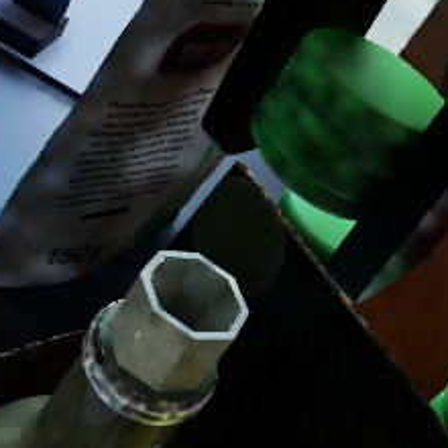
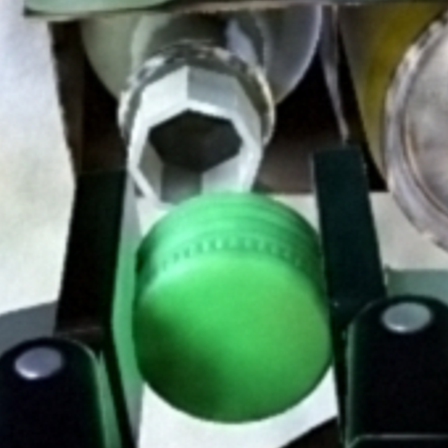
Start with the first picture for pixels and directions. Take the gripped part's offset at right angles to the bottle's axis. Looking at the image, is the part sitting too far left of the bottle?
No
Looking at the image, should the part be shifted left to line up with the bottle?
Yes
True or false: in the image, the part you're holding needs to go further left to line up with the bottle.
True
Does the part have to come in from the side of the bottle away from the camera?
No
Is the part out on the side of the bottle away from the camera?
No
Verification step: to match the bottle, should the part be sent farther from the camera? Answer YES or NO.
YES
